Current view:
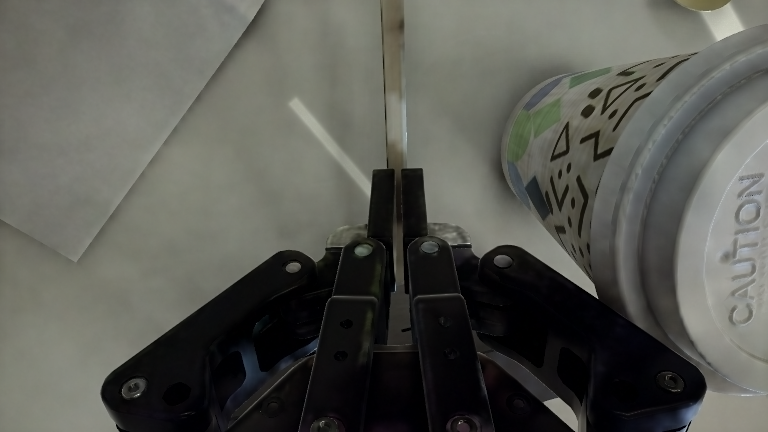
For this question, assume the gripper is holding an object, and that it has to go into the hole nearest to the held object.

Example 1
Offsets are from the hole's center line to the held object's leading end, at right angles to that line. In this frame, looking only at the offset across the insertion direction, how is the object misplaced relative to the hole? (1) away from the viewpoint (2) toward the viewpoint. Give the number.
1
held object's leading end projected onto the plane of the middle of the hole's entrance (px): [409, 326]
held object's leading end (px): [400, 280]
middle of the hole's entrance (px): [412, 328]
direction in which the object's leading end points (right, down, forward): [0.04, 0.92, 0.39]
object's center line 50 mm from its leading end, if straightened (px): [373, 142]
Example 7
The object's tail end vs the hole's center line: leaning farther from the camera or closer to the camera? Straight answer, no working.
closer
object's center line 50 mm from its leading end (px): [396, 143]
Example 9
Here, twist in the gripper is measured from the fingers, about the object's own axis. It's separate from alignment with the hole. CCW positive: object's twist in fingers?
+21.5°
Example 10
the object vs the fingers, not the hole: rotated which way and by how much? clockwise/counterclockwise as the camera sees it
counterclockwise, 21.5°
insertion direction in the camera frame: [0.19, 0.94, 0.29]
